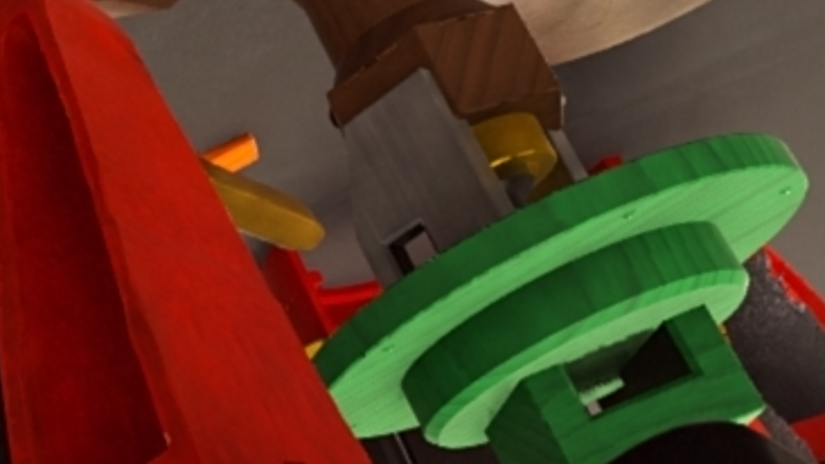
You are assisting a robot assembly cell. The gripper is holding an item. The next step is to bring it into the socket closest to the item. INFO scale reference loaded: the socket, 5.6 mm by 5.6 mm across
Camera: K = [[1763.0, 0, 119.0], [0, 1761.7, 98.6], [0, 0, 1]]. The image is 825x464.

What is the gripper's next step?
Tilt the item's tail end 11 degrees down in the image and 3 degrees farther from the camera, pivoting on its leading end. Turn it 17 degrees clockwise, as seen from its tail end. Move the item 2 mm down in the image and 1 mm farther from the camera. Then push it straight in.
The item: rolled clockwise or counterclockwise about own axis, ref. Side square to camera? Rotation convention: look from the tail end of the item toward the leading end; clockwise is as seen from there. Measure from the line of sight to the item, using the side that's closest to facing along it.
Clockwise
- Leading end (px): x=309, y=230
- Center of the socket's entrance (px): x=412, y=253
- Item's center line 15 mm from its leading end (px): x=239, y=202
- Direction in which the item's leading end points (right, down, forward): [0.60, 0.27, 0.75]
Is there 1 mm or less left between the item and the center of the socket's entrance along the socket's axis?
No
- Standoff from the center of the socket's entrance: 24 mm
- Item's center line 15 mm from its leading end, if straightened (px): x=232, y=228
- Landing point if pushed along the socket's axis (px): x=415, y=234
